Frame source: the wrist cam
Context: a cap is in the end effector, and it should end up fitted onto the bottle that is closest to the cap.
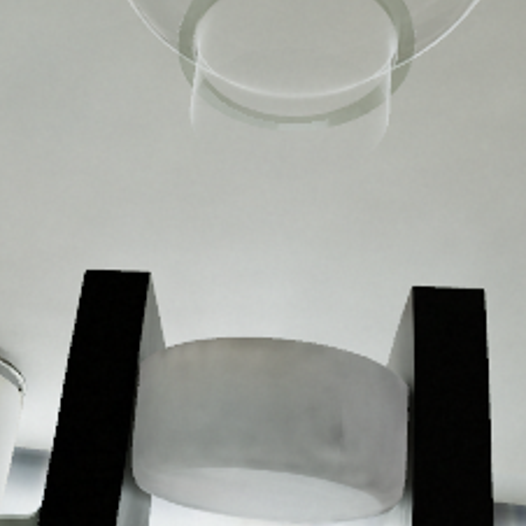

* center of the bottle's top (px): (286, 120)
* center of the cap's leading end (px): (269, 387)
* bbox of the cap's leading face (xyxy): [134, 334, 411, 427]
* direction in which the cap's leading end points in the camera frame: [0.13, -0.92, 0.36]
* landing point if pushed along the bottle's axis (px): (289, 152)
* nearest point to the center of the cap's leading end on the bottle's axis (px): (265, 362)
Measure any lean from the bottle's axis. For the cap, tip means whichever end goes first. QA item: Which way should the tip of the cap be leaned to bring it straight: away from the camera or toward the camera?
The tip should be leaned 5° away from the camera.
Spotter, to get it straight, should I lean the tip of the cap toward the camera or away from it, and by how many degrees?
Away from the camera, 5°
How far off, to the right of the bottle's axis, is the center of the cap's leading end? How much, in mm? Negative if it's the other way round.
1
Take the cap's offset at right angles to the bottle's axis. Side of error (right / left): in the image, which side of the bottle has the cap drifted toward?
Right
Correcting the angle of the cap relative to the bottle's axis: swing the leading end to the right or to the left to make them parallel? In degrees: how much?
right, 1°
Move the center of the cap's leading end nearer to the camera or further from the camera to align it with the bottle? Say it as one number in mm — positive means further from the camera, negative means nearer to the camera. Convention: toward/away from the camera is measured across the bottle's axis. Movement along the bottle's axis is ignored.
-6
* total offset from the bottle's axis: 6 mm
